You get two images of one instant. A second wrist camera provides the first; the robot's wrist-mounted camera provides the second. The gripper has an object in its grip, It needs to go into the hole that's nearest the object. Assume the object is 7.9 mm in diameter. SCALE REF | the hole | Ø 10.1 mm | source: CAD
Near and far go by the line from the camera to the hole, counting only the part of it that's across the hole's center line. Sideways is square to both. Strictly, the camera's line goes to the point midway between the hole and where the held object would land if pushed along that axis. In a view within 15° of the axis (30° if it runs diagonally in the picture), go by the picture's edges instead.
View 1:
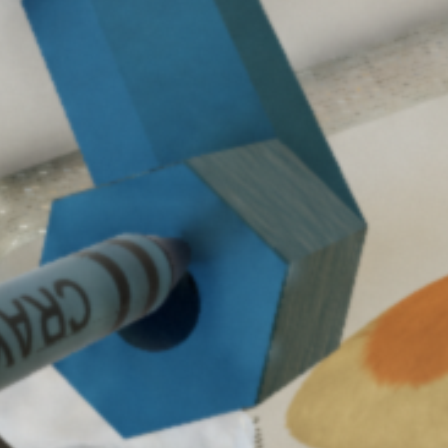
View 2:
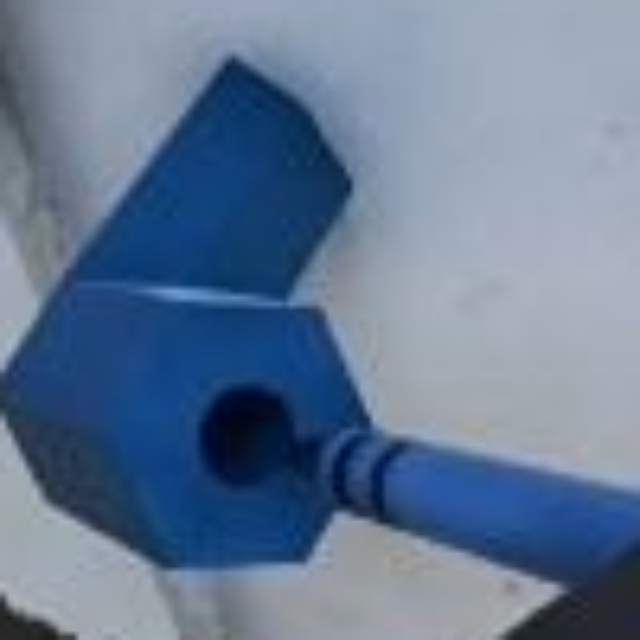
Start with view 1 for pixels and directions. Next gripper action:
Swing the object's rear end 3° nearer to the camera, pivoting on its leading end. Move the object 3.5 mm toward the bottom of the picture and 4.6 mm further from the camera. Then push it straight in.
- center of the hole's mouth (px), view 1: [152, 302]
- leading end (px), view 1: [177, 254]
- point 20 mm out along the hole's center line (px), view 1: [83, 332]
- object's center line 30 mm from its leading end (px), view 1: [57, 309]
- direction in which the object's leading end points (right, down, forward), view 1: [0.34, -0.16, 0.93]
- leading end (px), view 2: [301, 454]
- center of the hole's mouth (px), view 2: [247, 436]
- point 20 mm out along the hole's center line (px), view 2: [345, 468]
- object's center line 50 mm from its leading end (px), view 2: [590, 536]
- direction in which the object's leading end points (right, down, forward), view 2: [-0.39, -0.04, 0.92]
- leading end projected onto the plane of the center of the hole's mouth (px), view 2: [297, 453]
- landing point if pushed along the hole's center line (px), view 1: [179, 253]

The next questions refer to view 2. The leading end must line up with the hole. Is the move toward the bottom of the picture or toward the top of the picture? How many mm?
up, 0.1 mm

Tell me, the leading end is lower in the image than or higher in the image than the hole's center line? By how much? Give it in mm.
lower, 0.1 mm
